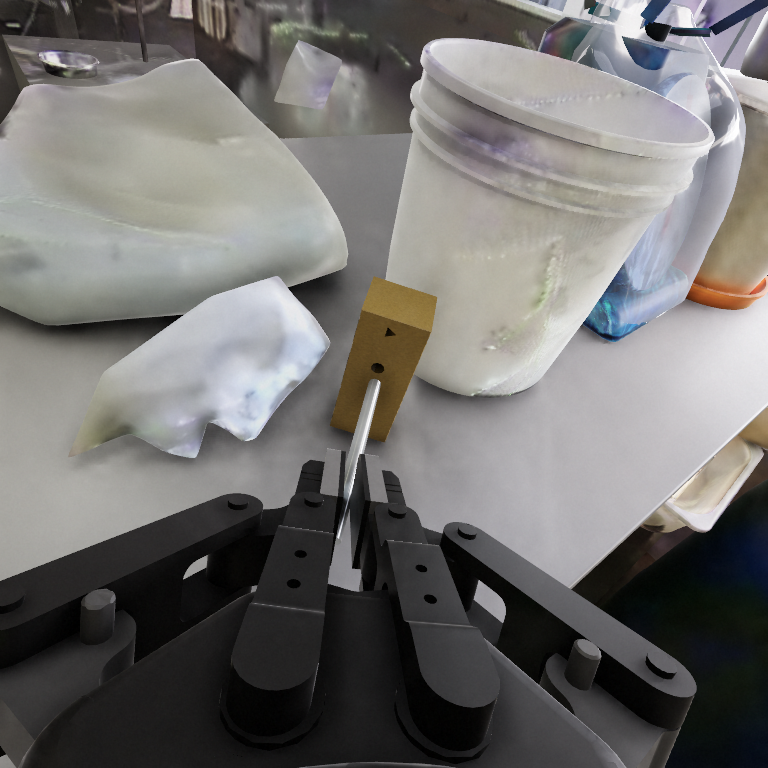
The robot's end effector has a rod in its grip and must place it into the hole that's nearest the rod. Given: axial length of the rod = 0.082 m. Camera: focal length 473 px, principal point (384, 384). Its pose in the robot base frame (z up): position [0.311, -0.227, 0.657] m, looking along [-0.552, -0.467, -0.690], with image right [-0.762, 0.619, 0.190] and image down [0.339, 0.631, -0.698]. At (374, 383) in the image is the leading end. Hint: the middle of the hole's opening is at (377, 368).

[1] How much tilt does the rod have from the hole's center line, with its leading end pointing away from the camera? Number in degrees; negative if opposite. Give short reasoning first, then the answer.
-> Leading end at (374, 383)
50 mm back along its center line: (352, 466)
If it were straight, that would be at (351, 468)
The difference has a component of 2.1 px closer to the camera
At about 1.52 px/mm, that's 2.1 / 1.52 = 1.4 mm
Its back end leans asin(1.4 / 50) = 2° that way, so its leading end points farther from the camera
Answer: 2
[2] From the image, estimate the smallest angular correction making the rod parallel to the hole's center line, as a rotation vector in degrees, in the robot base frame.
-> [-1, 1, 0]
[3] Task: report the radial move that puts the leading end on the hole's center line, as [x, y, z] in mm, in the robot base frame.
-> [0.4, -0.4, 4.6]
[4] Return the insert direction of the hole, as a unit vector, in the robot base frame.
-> [-0.76, -0.65, 0.00]
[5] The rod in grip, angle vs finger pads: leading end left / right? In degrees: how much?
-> right, 8 degrees
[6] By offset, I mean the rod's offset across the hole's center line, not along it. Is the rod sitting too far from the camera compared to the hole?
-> Yes
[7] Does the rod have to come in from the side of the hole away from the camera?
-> Yes
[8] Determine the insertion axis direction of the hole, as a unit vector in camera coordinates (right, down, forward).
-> [0.17, -0.67, 0.72]
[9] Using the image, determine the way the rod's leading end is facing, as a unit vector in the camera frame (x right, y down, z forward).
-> [0.16, -0.65, 0.74]
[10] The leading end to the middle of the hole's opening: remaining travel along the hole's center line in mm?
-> 5.7 mm
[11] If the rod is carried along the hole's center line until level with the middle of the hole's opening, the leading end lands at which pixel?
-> (377, 375)
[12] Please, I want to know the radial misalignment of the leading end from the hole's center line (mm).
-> 4.6 mm
